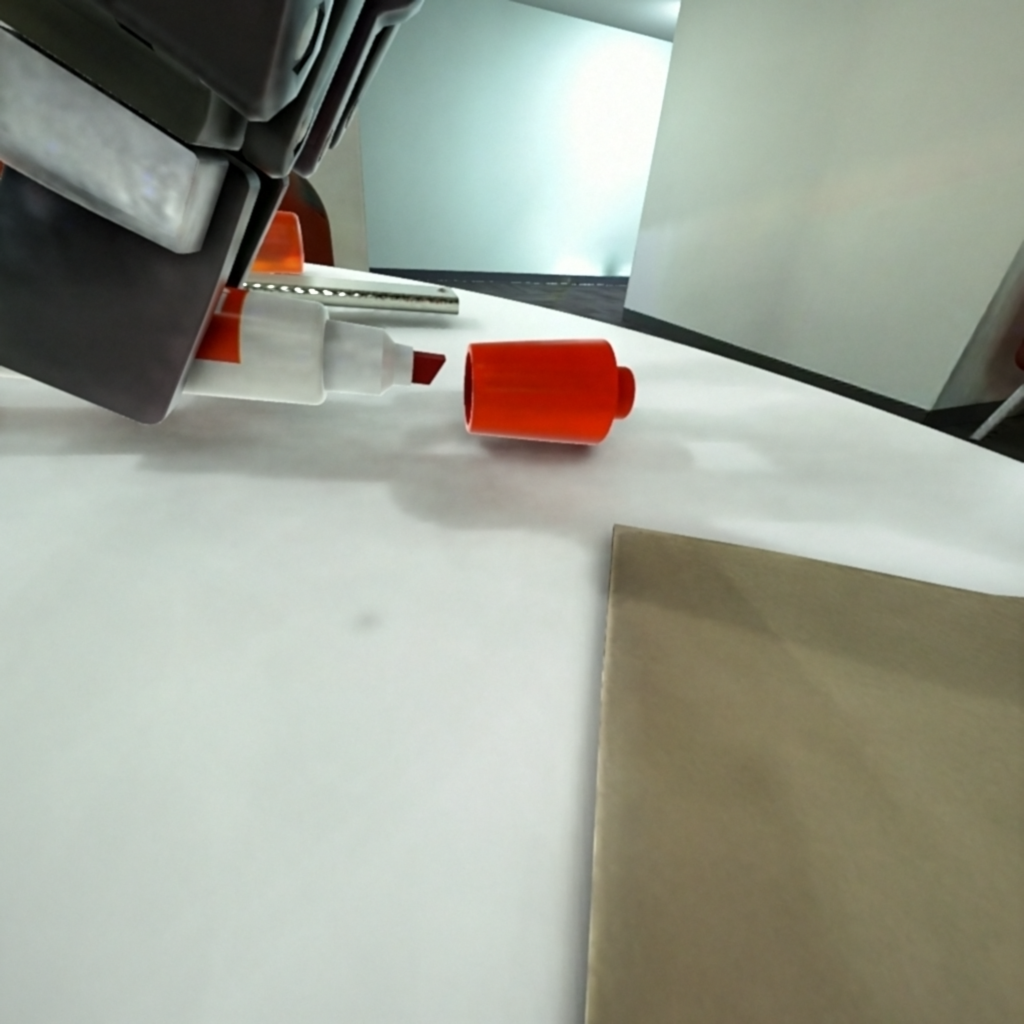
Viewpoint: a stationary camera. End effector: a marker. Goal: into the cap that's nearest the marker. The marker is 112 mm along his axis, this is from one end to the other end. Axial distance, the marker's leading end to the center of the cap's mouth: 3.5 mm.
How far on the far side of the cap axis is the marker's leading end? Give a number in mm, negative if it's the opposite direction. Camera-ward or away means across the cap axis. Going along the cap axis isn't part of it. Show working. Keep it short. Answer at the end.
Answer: Leading end at (444, 365), cap at (468, 388)
Gap along the axis ≈ 3.5 mm
Pushed straight in, it lands at (464, 366)
Its miss has a component of 4.1 px to the far side
Scale that way ≈ 0.66 px/mm
Offset = 4.1 / 0.66 = 6.2 mm
Answer: 6.2
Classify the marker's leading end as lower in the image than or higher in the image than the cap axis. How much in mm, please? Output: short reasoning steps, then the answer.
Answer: Leading end at (444, 365), cap at (468, 388)
Gap along the axis ≈ 3.5 mm
Pushed straight in, it lands at (464, 366)
Its miss has a component of 22.2 px toward the top of the picture
Scale that way ≈ 5.97 px/mm
Offset = 22.2 / 5.97 = 3.7 mm
Answer: Higher, 3.7 mm
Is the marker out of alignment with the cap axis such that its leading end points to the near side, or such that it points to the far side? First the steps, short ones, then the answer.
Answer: Leading end at (444, 365)
30 mm back along its center line: (258, 341)
If it were straight, that would be at (261, 358)
The difference has a component of 2.3 px to the near side
At about 1.73 px/mm, that's 2.3 / 1.73 = 1.3 mm
Its back end leans asin(1.3 / 30) = 2° that way, so its leading end points to the far side
Answer: Far side
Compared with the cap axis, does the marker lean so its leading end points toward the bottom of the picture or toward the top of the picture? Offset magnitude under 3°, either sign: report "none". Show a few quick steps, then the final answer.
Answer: Leading end at (444, 365)
30 mm back along its center line: (258, 341)
If it were straight, that would be at (261, 358)
The difference has a component of 16.2 px toward the top of the picture
At about 6.48 px/mm, that's 16.2 / 6.48 = 2.5 mm
Its back end leans asin(2.5 / 30) = 5° that way, so its leading end points toward the bottom of the picture
Answer: Down
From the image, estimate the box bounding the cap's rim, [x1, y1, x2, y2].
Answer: [464, 351, 472, 425]
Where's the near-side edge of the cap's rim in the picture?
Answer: (472, 389)
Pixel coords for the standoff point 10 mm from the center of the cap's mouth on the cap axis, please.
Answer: (407, 387)
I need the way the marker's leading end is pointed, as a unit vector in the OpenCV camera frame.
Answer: [0.96, 0.05, 0.27]
